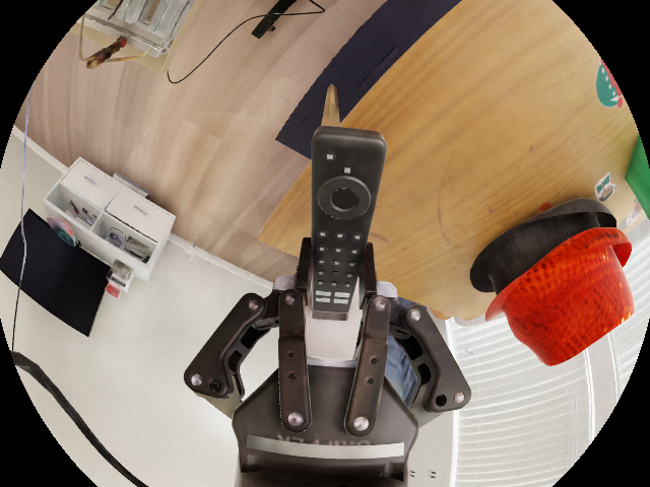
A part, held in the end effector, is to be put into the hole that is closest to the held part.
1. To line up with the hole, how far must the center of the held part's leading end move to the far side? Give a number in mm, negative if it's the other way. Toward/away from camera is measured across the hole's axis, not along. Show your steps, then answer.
Leading end at (330, 305), hole at (330, 311)
Gap along the axis ≈ 1.9 mm
Pushed straight in, it lands at (330, 306)
Its miss has a component of 4.7 px to the far side
Scale that way ≈ 1.04 px/mm
Offset = 4.7 / 1.04 = 4.5 mm
=> -4.5
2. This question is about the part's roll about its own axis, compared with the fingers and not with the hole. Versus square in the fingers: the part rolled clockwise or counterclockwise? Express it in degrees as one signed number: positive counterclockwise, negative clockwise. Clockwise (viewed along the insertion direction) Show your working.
Across its leading end, its midline runs from (314, 304) to (347, 307)
Square in the fingers, that would run from (314, 304) to (347, 307)
So it's rolled about 0°
=> 0
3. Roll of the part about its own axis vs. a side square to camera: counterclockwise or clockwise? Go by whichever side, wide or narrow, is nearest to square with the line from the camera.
counterclockwise
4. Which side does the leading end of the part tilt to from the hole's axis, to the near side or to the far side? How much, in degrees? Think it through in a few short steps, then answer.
Leading end at (330, 305)
50 mm back along its center line: (335, 272)
If it were straight, that would be at (335, 280)
The difference has a component of 7.9 px to the far side
At about 1.24 px/mm, that's 7.9 / 1.24 = 6.4 mm
Its rear end leans asin(6.4 / 50) = 7° that way, so its leading end points to the near side
=> near side, 7 degrees
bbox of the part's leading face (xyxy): [313, 297, 347, 314]
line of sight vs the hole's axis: 20 degrees
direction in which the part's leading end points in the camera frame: [-0.04, 0.69, 0.72]
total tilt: 7 degrees
